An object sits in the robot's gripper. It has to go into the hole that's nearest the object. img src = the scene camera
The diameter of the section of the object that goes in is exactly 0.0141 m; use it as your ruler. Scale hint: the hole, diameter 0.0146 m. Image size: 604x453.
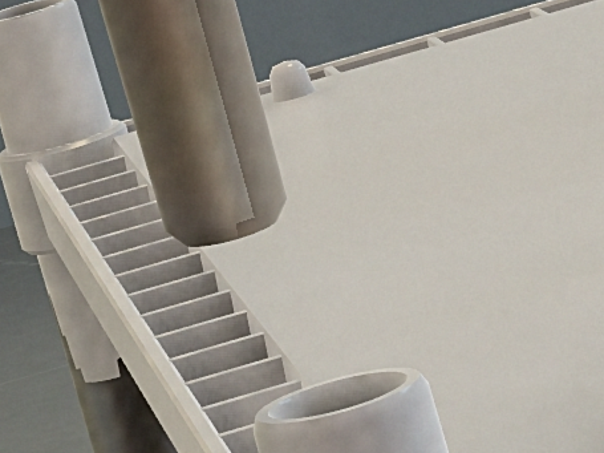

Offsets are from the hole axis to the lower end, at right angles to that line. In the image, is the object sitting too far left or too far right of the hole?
Left
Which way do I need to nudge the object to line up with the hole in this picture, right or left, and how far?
Right, 6.7 mm
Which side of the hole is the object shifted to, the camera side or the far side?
The far side, 4.6 mm.
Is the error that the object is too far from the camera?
Yes
